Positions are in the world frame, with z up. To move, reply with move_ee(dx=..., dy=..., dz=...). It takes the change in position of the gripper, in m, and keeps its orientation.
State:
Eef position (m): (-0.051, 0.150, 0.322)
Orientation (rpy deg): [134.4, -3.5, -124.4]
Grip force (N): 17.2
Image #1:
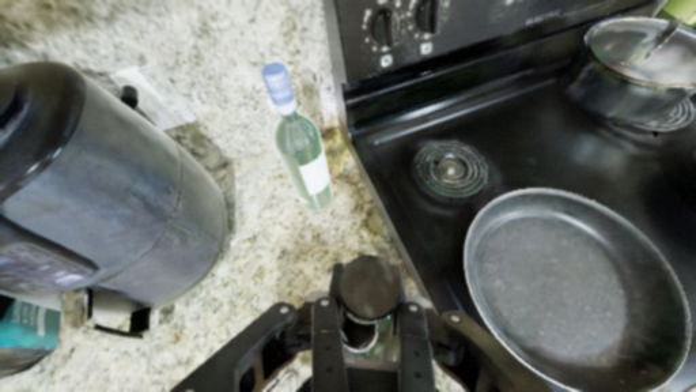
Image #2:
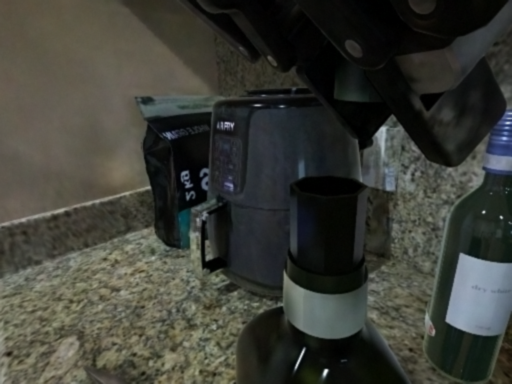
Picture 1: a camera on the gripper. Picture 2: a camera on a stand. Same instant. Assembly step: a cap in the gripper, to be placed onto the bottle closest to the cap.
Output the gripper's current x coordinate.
-0.051
